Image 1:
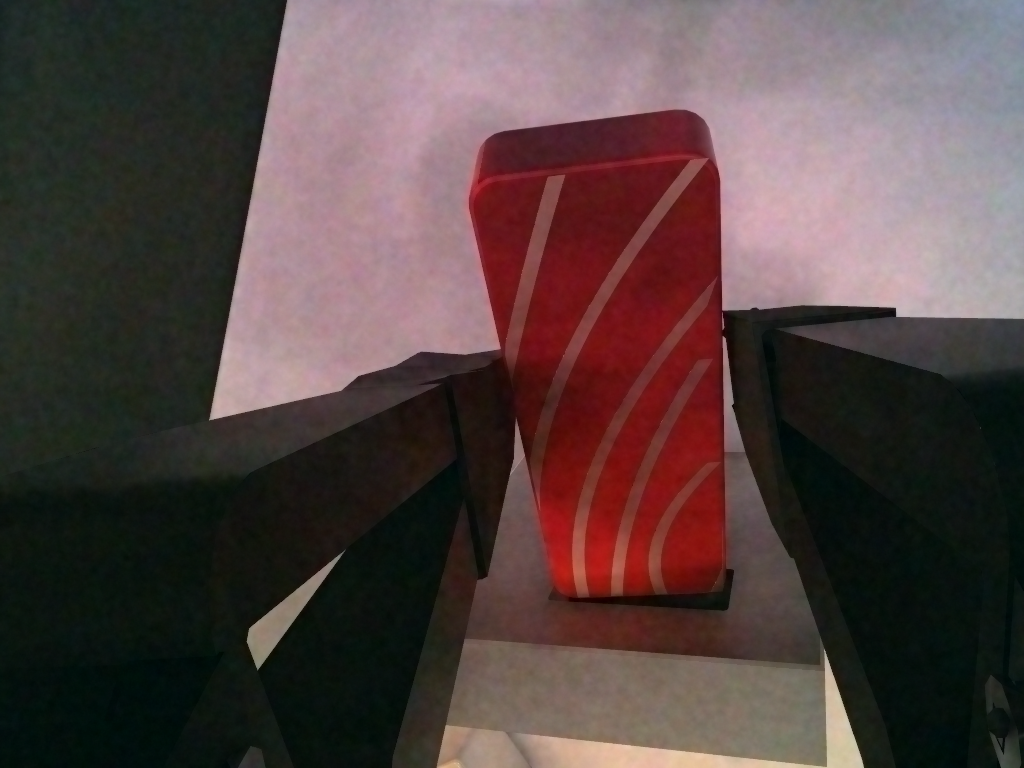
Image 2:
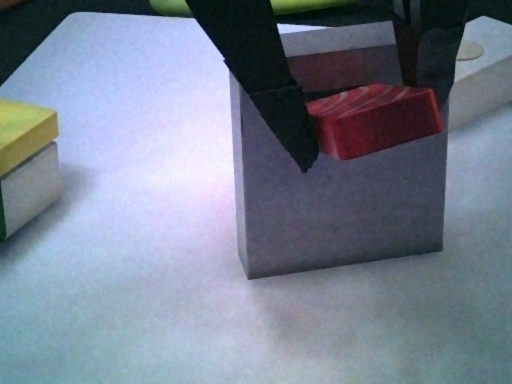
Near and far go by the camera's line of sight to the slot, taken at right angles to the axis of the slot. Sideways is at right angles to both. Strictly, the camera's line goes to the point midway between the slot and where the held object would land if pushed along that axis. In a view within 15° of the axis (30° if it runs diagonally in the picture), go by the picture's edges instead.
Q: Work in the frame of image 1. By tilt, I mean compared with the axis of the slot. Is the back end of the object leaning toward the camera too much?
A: Yes

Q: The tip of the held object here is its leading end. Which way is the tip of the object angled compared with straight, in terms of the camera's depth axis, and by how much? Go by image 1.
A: Away from the camera, 24°

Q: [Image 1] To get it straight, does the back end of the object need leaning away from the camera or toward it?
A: Away from the camera

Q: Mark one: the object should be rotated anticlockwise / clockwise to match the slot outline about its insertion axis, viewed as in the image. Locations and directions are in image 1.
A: clockwise
